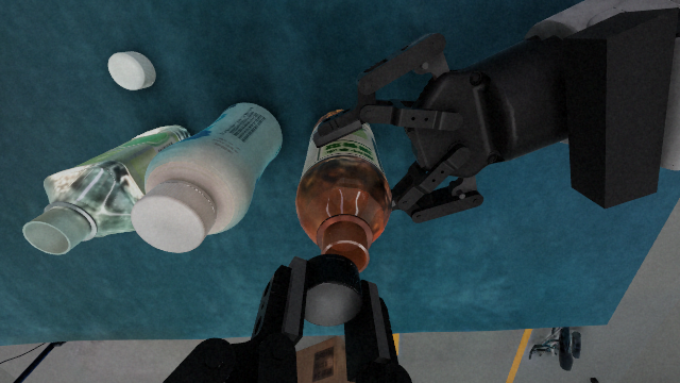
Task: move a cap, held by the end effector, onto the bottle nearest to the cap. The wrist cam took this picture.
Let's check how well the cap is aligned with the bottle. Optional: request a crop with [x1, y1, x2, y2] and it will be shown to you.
[270, 190, 430, 350]
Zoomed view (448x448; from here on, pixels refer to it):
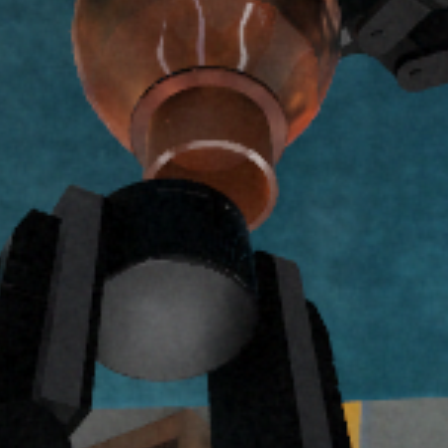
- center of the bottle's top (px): [209, 193]
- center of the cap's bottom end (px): [164, 242]
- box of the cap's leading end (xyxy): [80, 177, 249, 300]
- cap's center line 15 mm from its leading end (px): [167, 313]
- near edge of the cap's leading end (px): [164, 177]
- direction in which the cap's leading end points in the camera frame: [-0.06, -0.48, 0.87]
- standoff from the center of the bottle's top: 8.5 mm
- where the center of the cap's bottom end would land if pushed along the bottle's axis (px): [166, 207]
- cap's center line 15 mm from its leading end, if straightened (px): [161, 314]

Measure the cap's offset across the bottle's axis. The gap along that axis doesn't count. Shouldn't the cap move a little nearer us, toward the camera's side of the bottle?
Yes

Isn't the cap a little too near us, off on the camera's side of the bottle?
No

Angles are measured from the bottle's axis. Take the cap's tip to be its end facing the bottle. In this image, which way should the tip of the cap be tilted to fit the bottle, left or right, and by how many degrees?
Right, 3.6 degrees
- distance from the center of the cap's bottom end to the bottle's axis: 8.7 mm
